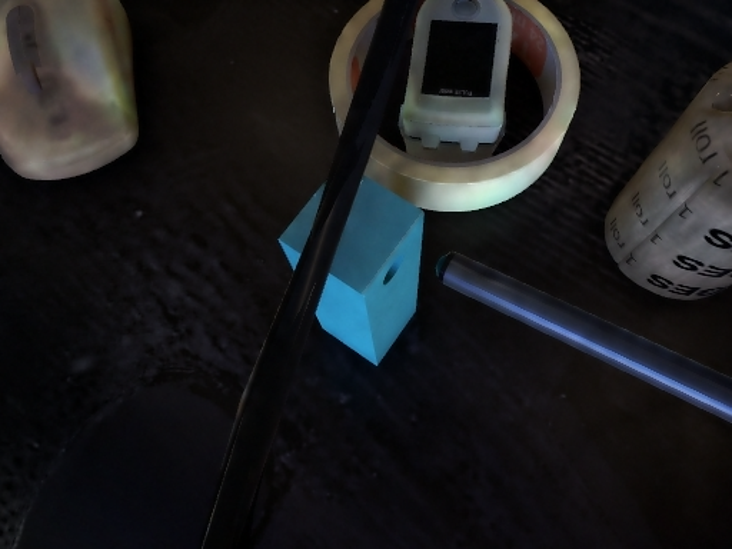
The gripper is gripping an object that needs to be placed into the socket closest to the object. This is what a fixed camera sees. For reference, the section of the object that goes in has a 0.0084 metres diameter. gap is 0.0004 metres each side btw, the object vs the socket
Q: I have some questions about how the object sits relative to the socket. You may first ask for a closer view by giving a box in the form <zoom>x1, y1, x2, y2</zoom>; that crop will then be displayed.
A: <zoom>330, 160, 560, 390</zoom>
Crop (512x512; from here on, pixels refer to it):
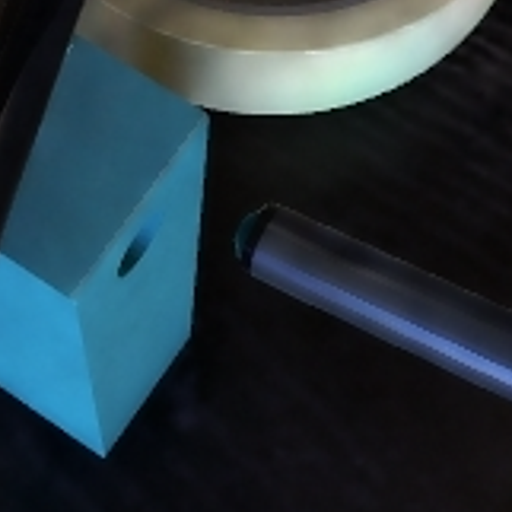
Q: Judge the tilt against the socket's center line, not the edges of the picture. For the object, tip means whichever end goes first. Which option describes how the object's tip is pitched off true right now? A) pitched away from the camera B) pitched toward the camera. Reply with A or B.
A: A
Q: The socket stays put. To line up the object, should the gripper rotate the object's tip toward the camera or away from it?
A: Rotate the tip 7° toward the camera.
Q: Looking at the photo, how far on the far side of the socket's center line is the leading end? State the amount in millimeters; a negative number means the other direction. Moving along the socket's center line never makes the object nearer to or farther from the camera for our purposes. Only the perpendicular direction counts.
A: +2.1
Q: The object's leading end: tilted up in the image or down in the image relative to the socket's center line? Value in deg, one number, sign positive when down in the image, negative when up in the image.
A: +7
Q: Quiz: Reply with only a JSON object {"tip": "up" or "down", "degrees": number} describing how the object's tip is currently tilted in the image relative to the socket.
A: {"tip": "down", "degrees": 7}
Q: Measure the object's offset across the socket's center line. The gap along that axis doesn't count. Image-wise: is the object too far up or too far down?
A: Too far up
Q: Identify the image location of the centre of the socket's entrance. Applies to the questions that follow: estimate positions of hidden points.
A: (140, 243)
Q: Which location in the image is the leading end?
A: (239, 228)
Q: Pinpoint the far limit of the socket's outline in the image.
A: (148, 247)
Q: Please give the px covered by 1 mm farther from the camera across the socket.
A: 1.8
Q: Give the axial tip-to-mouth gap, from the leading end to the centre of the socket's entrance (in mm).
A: 8.0 mm
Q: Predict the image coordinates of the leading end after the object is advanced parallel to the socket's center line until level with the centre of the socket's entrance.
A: (179, 190)
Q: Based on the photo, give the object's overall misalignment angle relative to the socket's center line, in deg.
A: 9°
